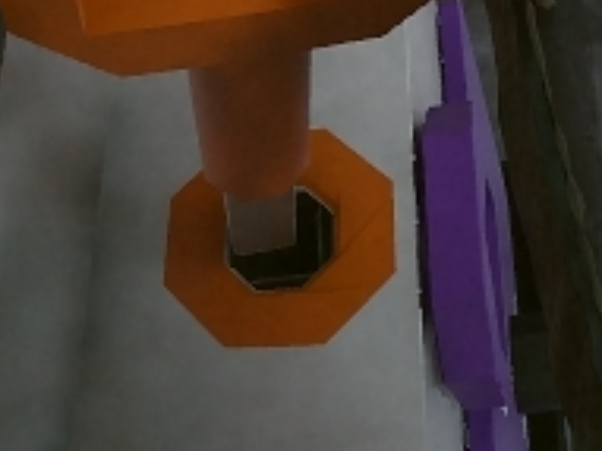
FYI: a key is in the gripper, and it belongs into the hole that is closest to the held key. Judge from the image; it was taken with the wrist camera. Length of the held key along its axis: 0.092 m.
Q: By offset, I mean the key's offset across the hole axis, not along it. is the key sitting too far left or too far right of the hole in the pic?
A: too far left

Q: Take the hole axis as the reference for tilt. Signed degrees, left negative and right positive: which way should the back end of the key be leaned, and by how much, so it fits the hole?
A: -15°

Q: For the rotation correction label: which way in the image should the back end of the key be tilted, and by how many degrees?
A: Left, 15°

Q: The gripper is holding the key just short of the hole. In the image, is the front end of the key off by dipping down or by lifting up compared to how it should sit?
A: down
